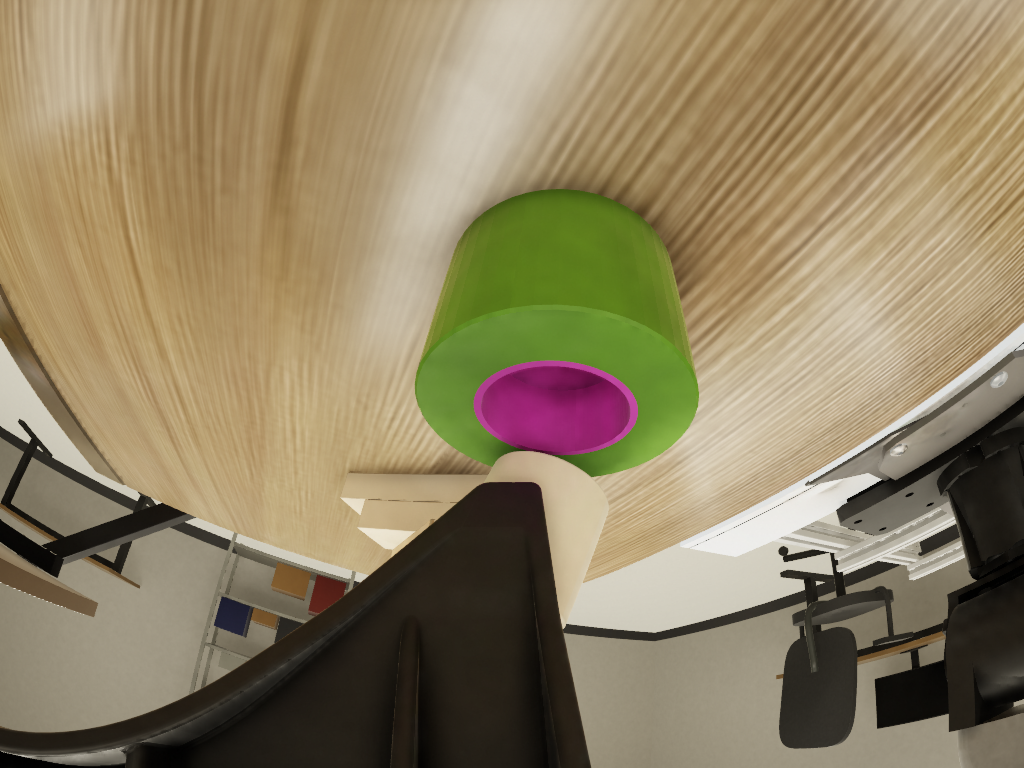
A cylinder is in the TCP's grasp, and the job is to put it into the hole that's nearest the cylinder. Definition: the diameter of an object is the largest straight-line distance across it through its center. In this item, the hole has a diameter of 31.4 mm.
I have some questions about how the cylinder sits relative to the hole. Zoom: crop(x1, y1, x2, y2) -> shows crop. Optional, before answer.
crop(440, 330, 700, 590)
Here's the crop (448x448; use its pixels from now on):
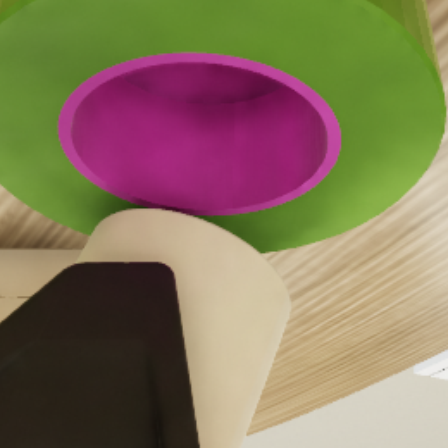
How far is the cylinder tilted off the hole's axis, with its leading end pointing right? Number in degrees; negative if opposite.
17
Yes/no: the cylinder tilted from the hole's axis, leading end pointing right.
Yes
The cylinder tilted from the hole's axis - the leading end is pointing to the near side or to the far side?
Far side
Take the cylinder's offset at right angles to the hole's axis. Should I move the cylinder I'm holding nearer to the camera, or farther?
I should move it nearer.
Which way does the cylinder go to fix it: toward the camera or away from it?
Toward the camera, 21.4 mm.
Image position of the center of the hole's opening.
(199, 145)
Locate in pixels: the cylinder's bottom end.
(189, 277)
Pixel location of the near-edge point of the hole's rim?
(203, 60)
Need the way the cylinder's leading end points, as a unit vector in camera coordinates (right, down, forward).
[0.40, -0.64, 0.66]
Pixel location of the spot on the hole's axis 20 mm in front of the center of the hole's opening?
(190, 296)
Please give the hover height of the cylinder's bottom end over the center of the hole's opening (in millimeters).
7.5
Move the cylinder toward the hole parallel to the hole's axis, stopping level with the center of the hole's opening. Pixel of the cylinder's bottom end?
(192, 230)
